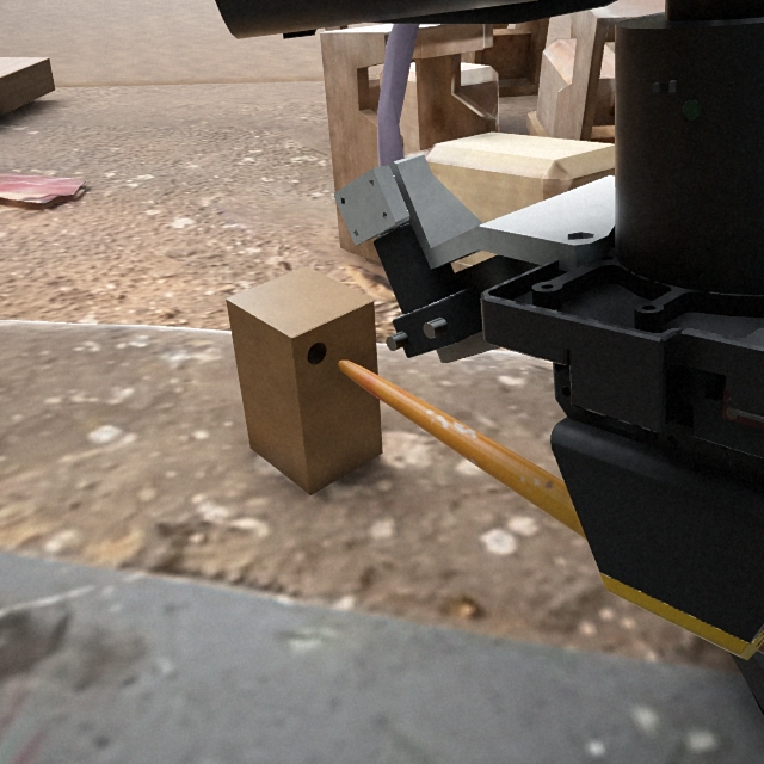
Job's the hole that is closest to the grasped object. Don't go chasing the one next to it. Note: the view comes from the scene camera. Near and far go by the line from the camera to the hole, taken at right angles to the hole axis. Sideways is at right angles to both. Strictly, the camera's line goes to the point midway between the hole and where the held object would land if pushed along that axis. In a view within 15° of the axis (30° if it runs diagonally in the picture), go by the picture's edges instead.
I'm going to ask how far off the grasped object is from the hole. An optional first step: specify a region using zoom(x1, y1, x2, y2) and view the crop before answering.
zoom(280, 310, 400, 430)
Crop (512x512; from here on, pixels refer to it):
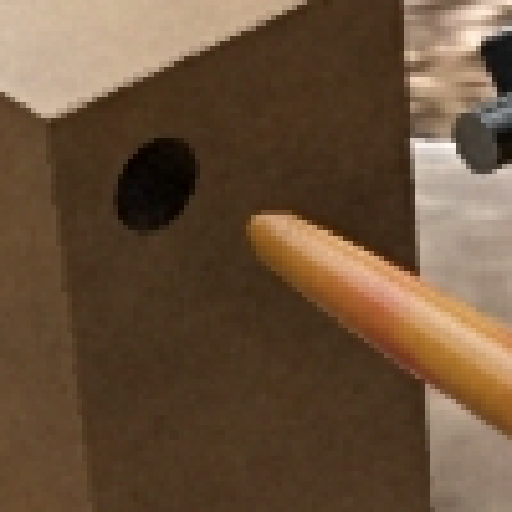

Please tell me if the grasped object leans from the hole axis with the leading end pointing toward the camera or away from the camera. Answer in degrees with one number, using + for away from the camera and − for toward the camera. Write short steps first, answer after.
If it were straight, the grasped object would be seen about 47° from end-on
It's seen about 50° from end-on
Its back end leans 50 - 47 = 3° away from the camera, so its leading end points toward the camera
Answer: -3

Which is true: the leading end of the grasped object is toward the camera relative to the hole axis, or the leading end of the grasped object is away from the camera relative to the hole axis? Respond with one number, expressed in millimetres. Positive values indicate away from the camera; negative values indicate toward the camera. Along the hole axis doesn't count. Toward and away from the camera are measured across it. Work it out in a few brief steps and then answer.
Leading end at (255, 225), hole at (156, 185)
Gap along the axis ≈ 5.7 mm
Pushed straight in, it lands at (212, 199)
Its miss has a component of 55.5 px away from the camera
Scale that way ≈ 8.41 px/mm
Offset = 55.5 / 8.41 = 6.6 mm
Answer: +6.6

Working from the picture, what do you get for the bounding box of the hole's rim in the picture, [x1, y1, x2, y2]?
[114, 136, 197, 233]

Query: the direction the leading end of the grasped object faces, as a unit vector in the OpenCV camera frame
[-0.68, -0.42, 0.60]

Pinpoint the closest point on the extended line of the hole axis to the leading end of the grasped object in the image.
(200, 211)
